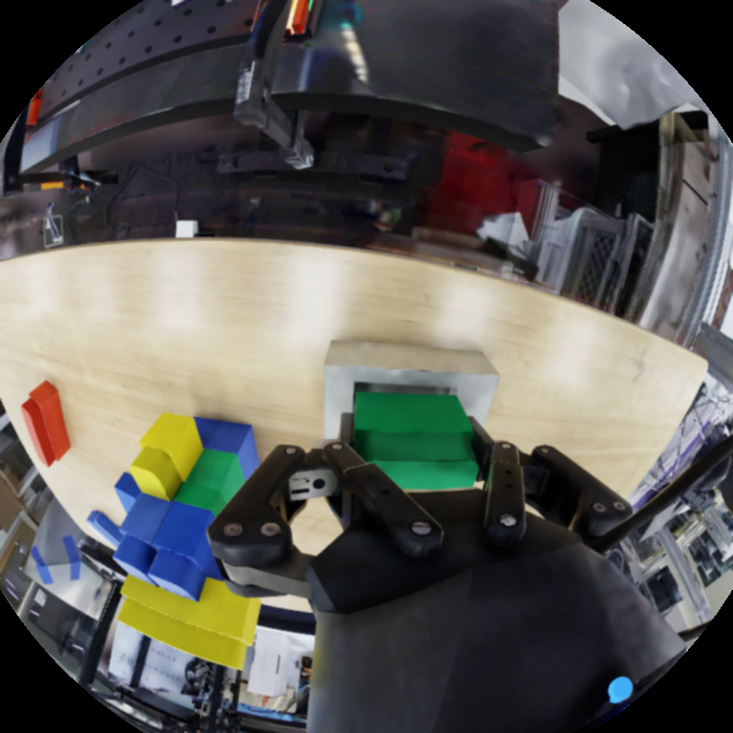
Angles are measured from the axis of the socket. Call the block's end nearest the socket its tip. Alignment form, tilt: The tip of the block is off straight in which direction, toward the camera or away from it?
The tip is off straight by 3° away from the camera.

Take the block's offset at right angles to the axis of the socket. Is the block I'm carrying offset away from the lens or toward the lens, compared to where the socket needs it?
It's offset away from the lens.
